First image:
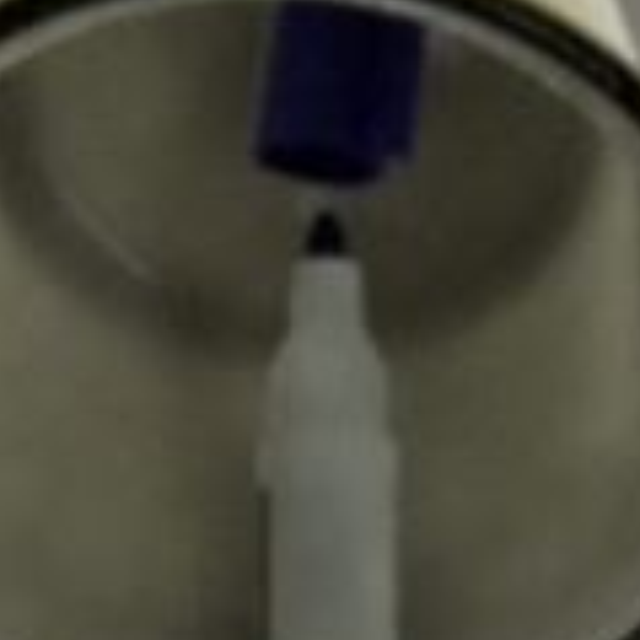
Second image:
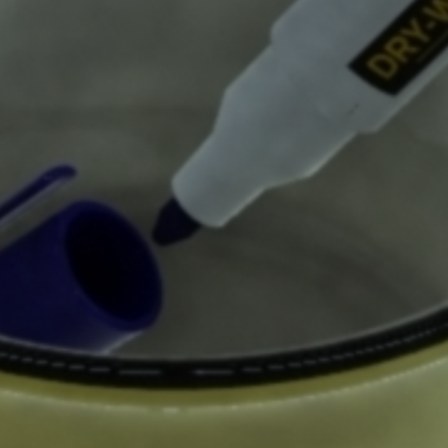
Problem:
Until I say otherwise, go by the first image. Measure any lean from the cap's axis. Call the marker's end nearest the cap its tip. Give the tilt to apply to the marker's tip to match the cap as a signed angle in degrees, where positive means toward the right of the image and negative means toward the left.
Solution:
+8°
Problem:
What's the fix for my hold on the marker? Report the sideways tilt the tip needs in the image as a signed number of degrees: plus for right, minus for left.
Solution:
8°
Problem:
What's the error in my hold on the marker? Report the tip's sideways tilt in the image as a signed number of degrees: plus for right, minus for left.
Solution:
-8°
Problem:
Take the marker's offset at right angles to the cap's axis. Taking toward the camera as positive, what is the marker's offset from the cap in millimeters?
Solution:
-2.0 mm
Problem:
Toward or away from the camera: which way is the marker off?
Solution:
Away from the camera
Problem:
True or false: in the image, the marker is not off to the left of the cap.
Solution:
True
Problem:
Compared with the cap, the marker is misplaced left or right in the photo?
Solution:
Right
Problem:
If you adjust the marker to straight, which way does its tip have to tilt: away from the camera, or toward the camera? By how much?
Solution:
Toward the camera, 7 degrees
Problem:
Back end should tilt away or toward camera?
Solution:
away
